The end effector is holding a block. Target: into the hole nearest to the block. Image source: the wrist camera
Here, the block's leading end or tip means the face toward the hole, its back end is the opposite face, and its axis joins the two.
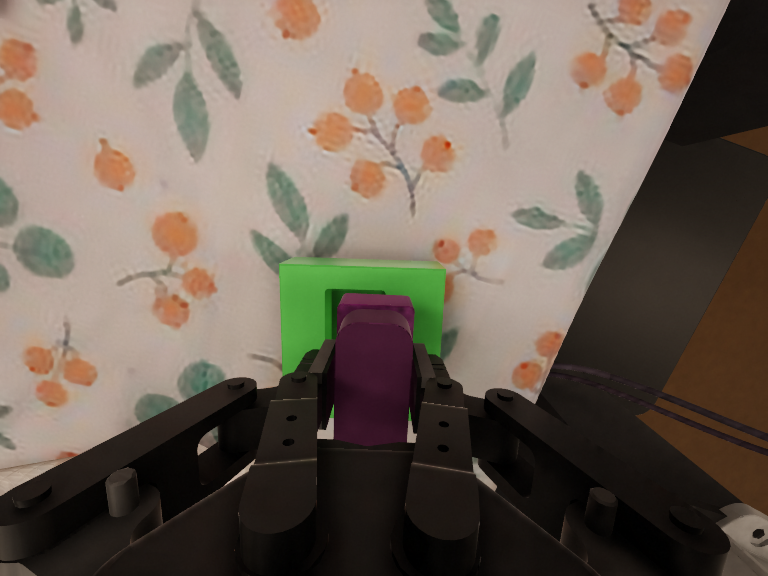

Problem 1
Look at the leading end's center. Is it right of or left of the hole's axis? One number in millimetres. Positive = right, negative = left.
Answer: 10.9
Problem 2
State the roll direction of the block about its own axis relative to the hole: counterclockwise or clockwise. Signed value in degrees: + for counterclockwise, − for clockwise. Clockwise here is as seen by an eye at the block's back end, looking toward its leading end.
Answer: -1
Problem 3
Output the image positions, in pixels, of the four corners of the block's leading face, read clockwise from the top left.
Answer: (342, 292), (411, 295), (403, 418), (339, 416)
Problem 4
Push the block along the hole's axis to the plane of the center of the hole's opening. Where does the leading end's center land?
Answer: (375, 340)
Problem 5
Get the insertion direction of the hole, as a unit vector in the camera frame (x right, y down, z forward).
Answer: [0.01, -0.20, 0.98]
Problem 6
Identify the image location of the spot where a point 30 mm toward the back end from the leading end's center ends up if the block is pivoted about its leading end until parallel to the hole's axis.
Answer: (371, 389)
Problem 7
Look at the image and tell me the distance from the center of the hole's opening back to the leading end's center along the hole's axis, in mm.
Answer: 24.2 mm
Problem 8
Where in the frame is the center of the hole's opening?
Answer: (354, 346)
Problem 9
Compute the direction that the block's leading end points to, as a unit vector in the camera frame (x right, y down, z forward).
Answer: [-0.01, -0.21, 0.98]
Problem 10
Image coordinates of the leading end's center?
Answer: (374, 358)
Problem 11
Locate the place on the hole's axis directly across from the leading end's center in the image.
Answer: (349, 365)
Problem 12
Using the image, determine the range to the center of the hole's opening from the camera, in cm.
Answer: 19.1 cm
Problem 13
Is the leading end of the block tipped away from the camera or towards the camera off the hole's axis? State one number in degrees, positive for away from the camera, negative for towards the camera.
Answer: 0
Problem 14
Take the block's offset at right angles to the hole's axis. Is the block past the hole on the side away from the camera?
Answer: No
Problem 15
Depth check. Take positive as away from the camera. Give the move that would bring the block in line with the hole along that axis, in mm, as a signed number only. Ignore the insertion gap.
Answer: +5.7
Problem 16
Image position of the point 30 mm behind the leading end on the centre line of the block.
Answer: (372, 389)
